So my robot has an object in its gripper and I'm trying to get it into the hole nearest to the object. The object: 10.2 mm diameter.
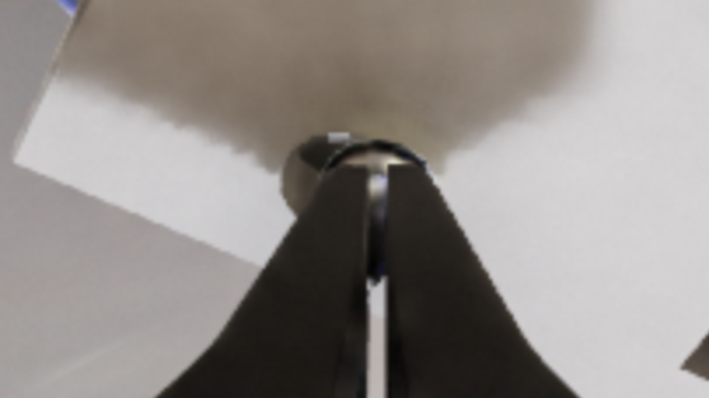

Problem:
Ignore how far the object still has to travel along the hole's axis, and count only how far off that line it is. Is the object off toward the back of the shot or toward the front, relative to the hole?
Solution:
Toward the front

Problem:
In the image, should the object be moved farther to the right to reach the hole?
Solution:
No
